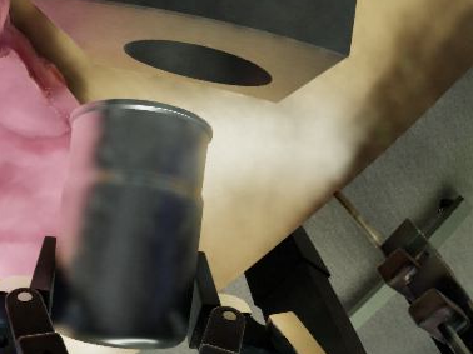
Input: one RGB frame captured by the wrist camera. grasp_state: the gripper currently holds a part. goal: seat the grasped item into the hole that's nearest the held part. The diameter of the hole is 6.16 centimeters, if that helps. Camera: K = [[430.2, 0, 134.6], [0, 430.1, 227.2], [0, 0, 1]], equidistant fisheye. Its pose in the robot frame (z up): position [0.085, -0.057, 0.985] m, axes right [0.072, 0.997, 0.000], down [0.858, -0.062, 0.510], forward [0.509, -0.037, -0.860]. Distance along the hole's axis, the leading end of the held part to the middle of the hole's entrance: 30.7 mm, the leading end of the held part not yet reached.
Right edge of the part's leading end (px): (211, 136)

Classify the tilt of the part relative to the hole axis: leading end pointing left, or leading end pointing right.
Left

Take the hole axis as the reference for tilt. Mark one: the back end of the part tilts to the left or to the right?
right
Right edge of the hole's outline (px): (269, 83)

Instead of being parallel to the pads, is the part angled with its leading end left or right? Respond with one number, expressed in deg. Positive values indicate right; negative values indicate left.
1
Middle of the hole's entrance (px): (197, 64)
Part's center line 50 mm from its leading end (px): (126, 251)
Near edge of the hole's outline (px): (205, 46)

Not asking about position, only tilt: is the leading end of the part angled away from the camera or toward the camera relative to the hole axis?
Away

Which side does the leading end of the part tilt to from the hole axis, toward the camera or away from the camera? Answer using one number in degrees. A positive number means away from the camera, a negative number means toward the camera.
16
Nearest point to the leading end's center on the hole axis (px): (181, 137)
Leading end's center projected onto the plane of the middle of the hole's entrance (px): (157, 55)
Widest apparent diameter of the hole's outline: 152 px
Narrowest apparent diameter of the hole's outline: 34 px

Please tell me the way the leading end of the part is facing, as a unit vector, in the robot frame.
[-0.78, 0.17, -0.60]

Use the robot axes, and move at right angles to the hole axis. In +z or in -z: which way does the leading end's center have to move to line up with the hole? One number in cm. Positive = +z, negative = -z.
0.13
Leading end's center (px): (141, 127)

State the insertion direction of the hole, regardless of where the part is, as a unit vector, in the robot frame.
[-0.90, 0.28, -0.34]
